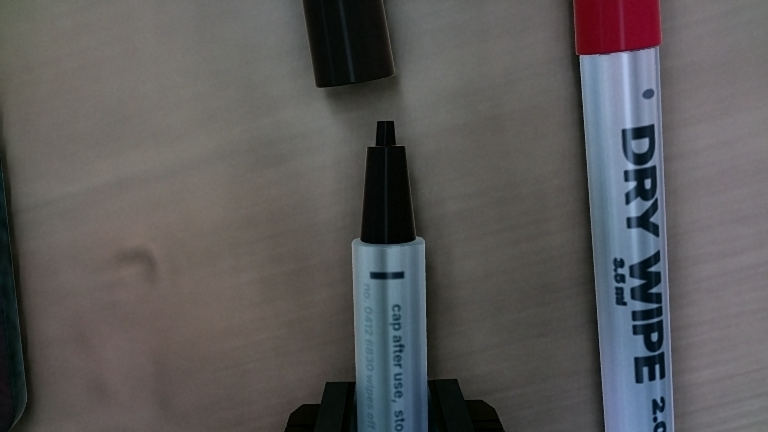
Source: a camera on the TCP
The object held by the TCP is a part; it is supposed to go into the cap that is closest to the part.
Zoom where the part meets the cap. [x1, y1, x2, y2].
[260, 0, 540, 280]
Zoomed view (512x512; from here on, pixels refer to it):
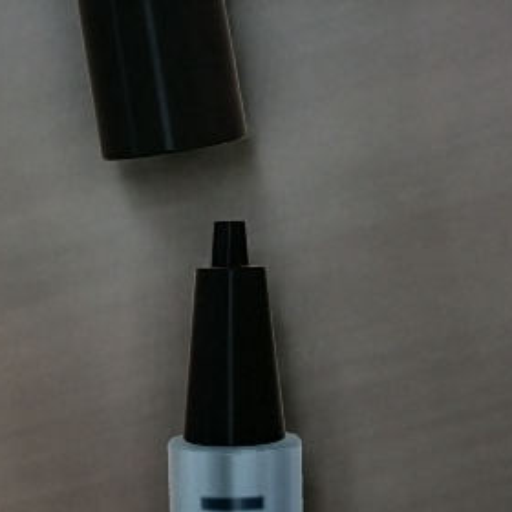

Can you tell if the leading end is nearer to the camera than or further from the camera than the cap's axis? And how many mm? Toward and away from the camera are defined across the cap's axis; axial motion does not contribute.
Hard to tell from this view: probably between 12.0 mm nearer and 3.0 mm further. I'd look again from closer, or from another side.

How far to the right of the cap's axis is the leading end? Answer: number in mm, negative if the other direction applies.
4.7

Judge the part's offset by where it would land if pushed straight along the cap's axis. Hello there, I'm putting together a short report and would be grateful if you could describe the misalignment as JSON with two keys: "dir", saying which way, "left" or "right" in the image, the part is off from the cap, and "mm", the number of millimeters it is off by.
{"dir": "right", "mm": 4.7}

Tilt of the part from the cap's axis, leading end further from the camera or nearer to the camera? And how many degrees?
Further, 7°

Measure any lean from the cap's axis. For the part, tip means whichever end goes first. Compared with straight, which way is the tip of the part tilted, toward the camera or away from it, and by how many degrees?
Away from the camera, 7°

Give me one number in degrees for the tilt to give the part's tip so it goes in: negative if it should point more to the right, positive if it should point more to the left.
+8°

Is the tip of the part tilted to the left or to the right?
The tip is tilted to the right.

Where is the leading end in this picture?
(229, 221)

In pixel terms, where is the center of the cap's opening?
(175, 148)

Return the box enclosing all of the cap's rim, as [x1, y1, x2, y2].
[112, 137, 237, 159]

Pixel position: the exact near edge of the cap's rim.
(174, 152)

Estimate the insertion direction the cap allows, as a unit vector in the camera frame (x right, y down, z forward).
[-0.16, -0.96, -0.25]

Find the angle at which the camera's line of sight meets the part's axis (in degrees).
90°

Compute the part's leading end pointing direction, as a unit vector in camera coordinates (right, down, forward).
[-0.02, -0.99, -0.13]

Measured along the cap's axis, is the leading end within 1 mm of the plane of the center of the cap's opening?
No

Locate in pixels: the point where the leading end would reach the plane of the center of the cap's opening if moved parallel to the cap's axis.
(216, 142)
